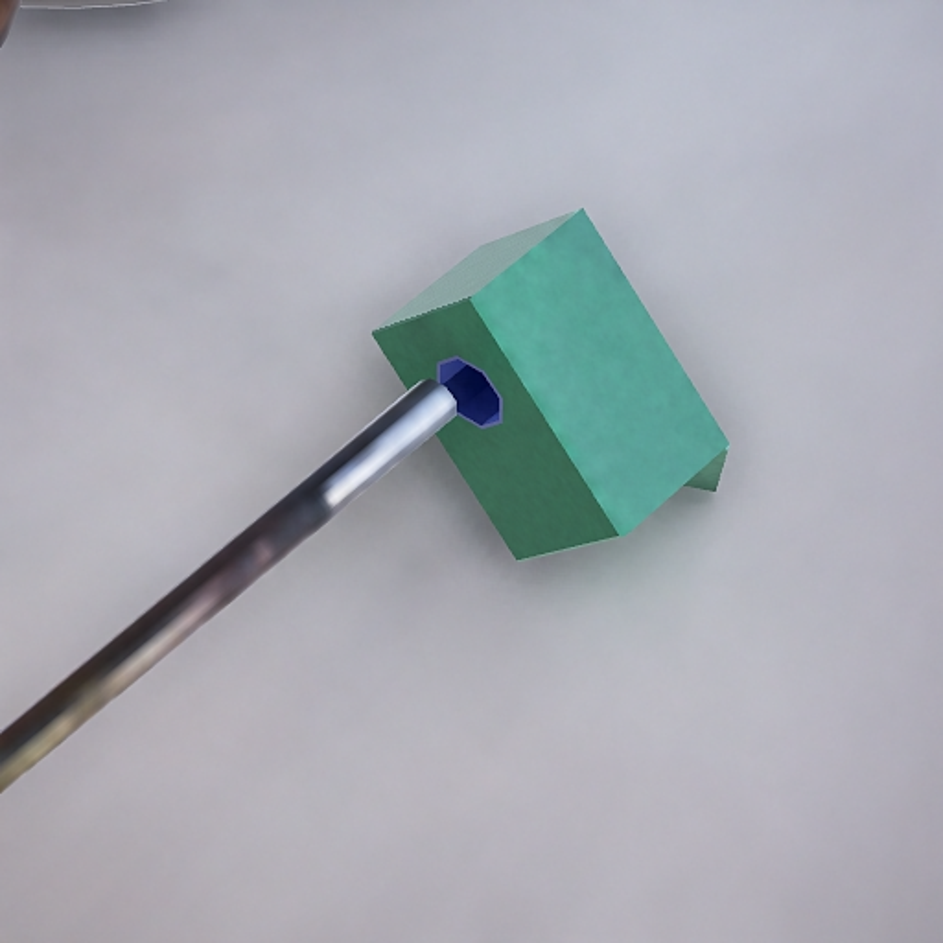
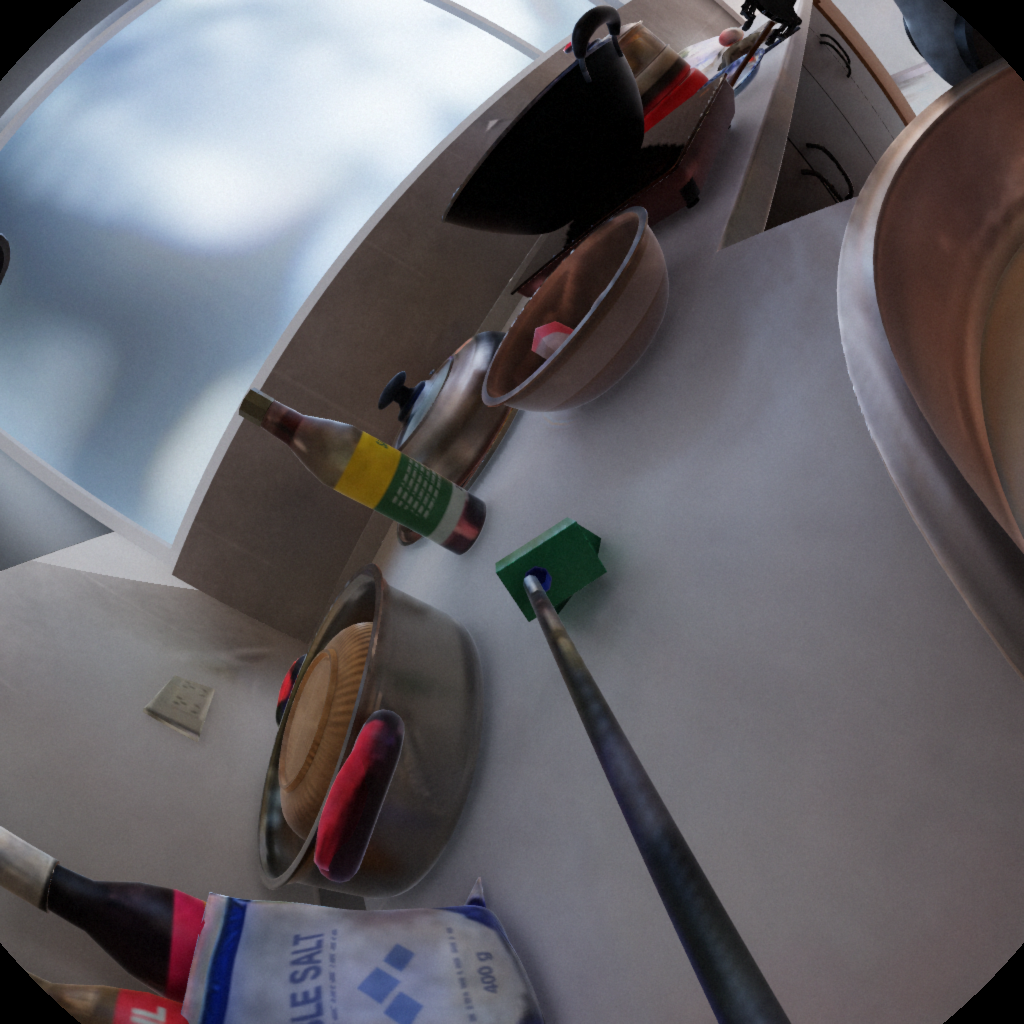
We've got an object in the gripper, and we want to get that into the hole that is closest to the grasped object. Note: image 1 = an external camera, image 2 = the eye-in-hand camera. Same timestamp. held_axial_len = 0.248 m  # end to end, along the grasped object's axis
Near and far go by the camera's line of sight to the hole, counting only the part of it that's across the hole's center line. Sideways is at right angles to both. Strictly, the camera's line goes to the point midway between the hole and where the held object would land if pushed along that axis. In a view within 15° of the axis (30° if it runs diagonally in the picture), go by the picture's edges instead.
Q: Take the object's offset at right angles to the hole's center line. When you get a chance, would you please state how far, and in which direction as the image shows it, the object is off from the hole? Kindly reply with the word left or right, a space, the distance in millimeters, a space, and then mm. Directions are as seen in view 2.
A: left 3.9 mm

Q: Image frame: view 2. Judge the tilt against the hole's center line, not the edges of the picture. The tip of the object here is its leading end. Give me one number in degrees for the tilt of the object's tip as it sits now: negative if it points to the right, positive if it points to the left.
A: +2°

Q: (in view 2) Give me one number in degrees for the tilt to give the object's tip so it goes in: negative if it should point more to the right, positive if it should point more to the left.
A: -2°
